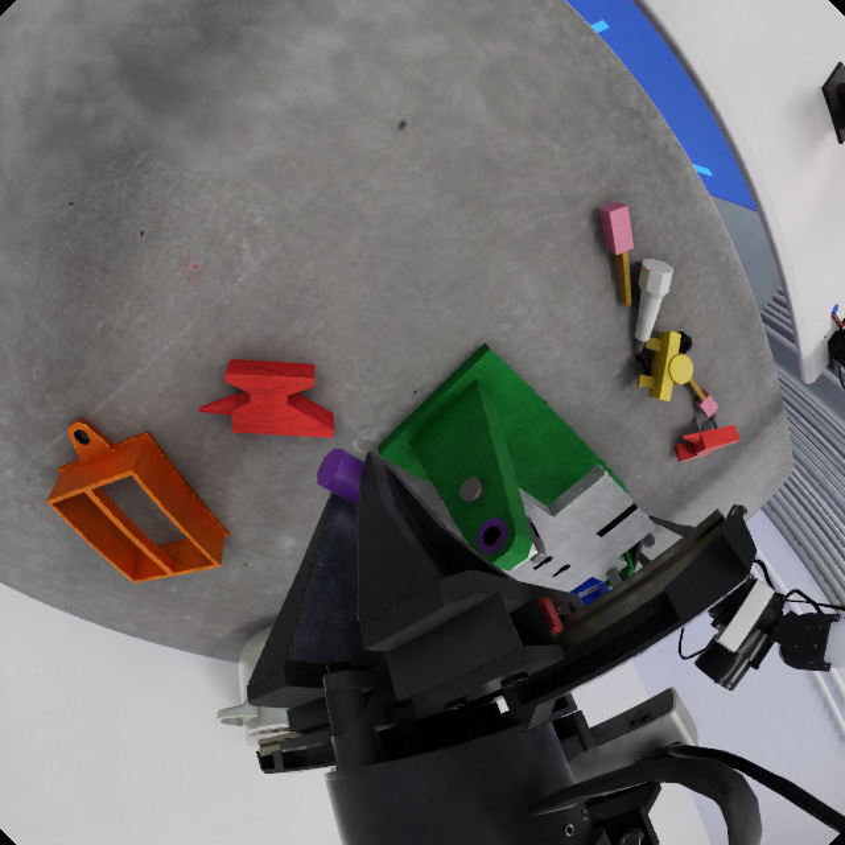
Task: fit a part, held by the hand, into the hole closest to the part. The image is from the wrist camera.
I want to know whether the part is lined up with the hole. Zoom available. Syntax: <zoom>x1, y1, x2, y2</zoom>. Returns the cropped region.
<zoom>410, 510, 550, 650</zoom>
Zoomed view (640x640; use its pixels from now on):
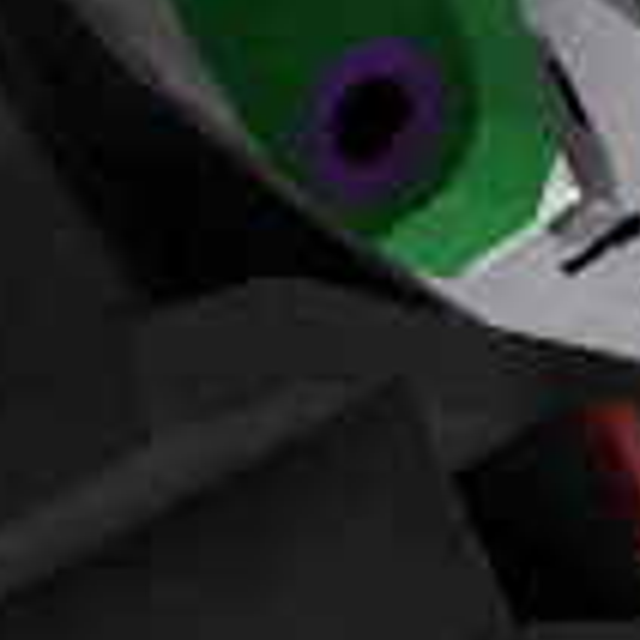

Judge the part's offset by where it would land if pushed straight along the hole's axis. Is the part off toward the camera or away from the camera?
toward the camera

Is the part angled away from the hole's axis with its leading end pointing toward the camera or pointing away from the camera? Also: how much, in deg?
Unclear from this view: somewhere between 24 deg toward and 5 deg away. I'd look again from closer, or from another side.

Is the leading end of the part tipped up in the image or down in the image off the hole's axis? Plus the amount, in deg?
Can't tell exactly from this view: probably between 11 deg up and 18 deg down. I'd look again from closer, or from another side.
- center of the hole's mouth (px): (370, 120)
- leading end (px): (176, 94)
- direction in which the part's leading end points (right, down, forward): [0.68, 0.49, 0.55]
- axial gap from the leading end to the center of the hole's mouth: 30 mm
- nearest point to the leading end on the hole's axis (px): (183, 33)
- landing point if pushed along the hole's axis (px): (366, 175)
